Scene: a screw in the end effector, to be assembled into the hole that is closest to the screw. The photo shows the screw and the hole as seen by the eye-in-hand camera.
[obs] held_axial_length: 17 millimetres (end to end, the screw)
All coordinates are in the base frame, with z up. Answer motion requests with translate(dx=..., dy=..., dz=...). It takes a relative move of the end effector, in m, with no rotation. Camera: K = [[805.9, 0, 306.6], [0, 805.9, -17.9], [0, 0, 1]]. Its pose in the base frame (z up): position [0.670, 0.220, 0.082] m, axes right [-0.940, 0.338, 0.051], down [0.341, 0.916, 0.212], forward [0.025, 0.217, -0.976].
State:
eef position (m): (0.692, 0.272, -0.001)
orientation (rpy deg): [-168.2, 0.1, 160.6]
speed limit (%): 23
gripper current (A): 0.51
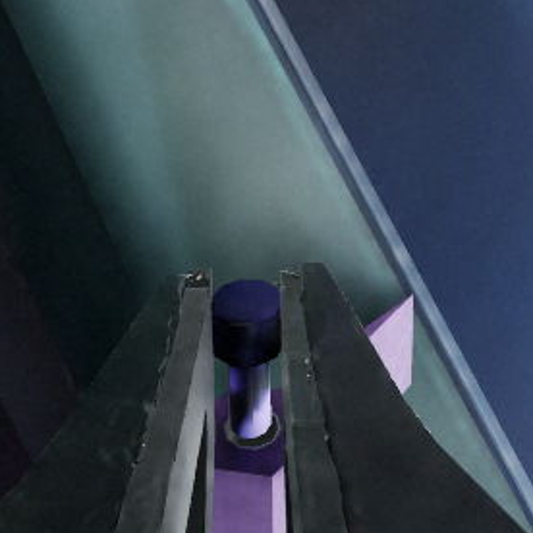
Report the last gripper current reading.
0.51 A

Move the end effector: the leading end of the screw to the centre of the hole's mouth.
translate(dx=0.000, dy=0.002, dz=-0.002)

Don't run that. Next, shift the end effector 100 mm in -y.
translate(dx=0.000, dy=-0.100, dz=0.000)
